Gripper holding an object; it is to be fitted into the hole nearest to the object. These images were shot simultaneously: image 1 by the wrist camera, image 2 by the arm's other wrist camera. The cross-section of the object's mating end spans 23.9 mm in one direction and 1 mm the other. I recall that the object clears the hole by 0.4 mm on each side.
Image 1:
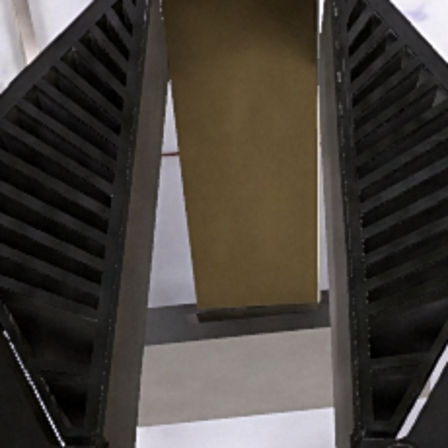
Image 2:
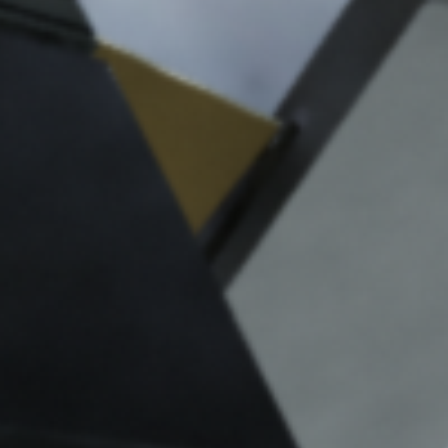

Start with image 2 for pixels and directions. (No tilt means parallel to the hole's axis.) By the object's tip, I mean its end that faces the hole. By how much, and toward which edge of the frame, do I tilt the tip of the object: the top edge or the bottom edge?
12° toward the top edge

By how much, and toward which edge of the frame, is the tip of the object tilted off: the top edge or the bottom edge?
12° toward the bottom edge

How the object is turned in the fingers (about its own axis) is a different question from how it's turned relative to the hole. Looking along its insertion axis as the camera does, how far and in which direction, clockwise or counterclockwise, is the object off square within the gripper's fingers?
It's 2° counterclockwise off square in the fingers.

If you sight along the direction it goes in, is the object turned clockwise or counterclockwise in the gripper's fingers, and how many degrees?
Counterclockwise, 2 degrees

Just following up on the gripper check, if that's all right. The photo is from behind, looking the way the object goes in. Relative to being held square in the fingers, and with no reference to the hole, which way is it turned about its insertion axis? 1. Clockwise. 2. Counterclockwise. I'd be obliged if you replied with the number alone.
2

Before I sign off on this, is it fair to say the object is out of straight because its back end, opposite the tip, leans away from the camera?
Yes

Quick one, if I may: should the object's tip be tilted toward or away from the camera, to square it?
Away
